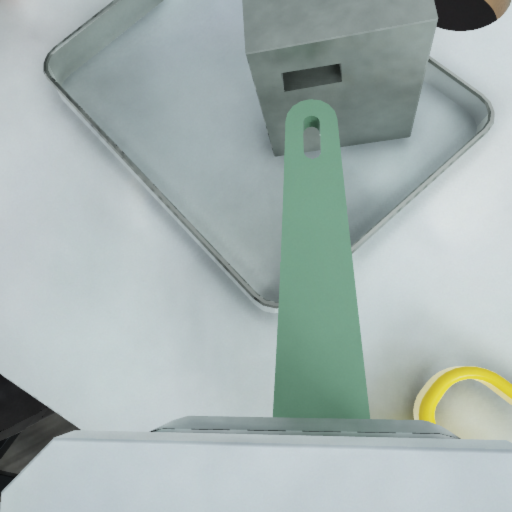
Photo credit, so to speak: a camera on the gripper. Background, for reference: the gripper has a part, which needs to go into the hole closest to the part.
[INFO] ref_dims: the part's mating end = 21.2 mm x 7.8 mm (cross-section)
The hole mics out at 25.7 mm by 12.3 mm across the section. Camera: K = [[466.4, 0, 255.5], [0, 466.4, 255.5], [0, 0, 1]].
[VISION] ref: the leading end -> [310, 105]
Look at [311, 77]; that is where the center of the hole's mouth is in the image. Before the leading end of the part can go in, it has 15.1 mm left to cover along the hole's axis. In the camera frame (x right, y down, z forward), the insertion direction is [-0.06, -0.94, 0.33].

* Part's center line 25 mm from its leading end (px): [312, 157]
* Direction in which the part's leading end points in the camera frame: [0.01, -0.94, 0.33]
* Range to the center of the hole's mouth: 21.8 cm
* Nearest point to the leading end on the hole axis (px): [315, 107]
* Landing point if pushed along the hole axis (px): [307, 75]
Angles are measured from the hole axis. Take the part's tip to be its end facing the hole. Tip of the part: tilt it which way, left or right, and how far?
4° to the left
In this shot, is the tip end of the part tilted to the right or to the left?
It's tilted to the right.
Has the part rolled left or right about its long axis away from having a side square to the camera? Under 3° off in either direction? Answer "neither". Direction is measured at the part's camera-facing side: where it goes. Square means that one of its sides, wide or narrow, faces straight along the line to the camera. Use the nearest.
neither
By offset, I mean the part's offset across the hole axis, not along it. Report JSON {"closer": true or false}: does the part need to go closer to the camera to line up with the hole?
{"closer": false}
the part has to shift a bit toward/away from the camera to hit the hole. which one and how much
away, 1.7 mm
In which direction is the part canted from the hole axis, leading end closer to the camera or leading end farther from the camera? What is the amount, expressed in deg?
1° farther
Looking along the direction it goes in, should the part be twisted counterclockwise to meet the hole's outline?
Yes.
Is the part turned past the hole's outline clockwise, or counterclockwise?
clockwise
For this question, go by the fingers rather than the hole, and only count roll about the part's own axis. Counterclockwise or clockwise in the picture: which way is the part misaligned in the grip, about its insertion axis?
clockwise
